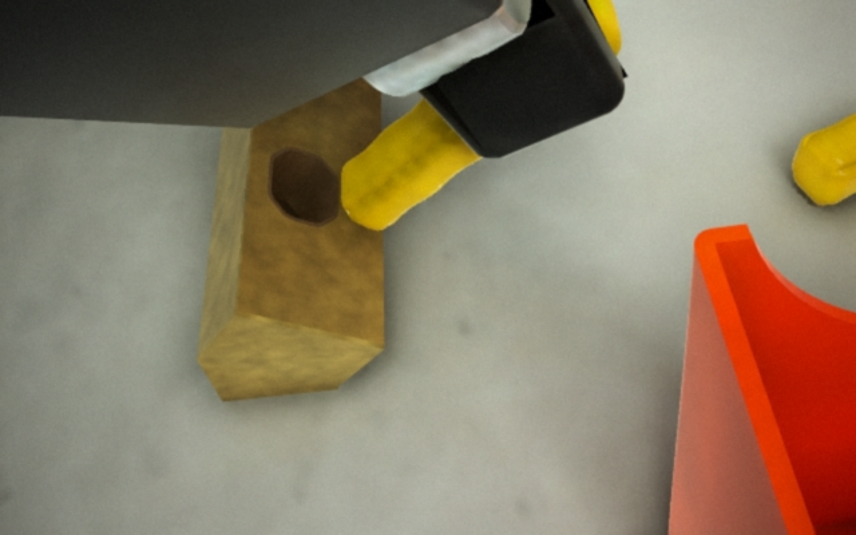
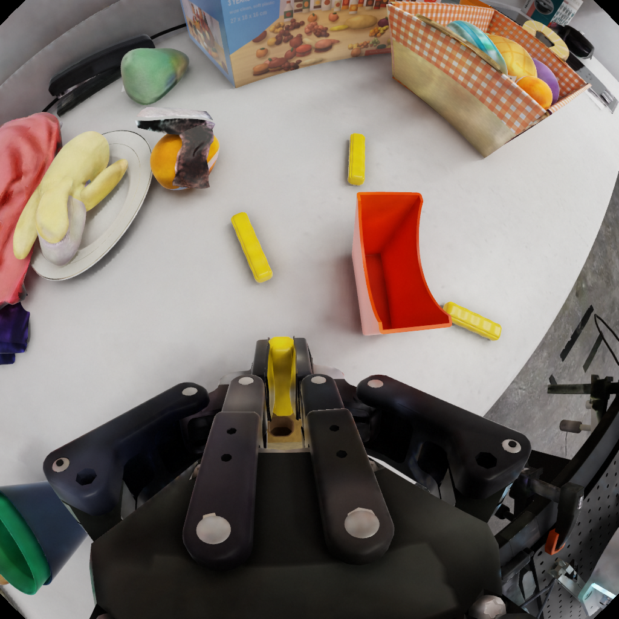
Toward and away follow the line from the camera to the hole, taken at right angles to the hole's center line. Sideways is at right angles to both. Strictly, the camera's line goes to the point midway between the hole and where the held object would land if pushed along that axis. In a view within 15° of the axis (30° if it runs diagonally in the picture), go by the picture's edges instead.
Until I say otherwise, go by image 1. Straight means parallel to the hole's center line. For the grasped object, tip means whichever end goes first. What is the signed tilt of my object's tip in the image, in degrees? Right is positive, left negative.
-7°

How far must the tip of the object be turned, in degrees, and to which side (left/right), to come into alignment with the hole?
7 degrees, right

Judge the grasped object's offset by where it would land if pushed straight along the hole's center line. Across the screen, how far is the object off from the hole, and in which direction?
9 mm to the right

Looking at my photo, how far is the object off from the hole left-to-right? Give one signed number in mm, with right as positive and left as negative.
+9 mm

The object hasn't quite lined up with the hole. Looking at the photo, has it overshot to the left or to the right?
It has overshot to the right.

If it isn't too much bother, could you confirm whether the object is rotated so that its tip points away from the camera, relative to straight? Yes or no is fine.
No

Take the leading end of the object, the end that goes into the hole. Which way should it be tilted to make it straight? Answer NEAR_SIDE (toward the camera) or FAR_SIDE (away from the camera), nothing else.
FAR_SIDE

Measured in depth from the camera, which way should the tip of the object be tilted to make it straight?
Away from the camera
